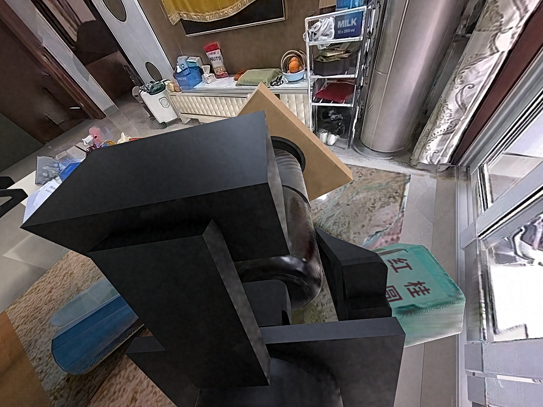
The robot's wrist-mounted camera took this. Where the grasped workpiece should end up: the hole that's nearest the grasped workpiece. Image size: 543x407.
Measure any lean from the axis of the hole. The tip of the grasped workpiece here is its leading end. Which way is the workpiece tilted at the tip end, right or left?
Left
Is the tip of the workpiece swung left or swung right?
It's swung left.
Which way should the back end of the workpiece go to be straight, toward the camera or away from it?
Away from the camera, by 19°.
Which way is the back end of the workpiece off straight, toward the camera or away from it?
Toward the camera, by 19°.
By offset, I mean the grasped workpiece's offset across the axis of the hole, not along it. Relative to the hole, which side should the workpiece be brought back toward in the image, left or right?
Left
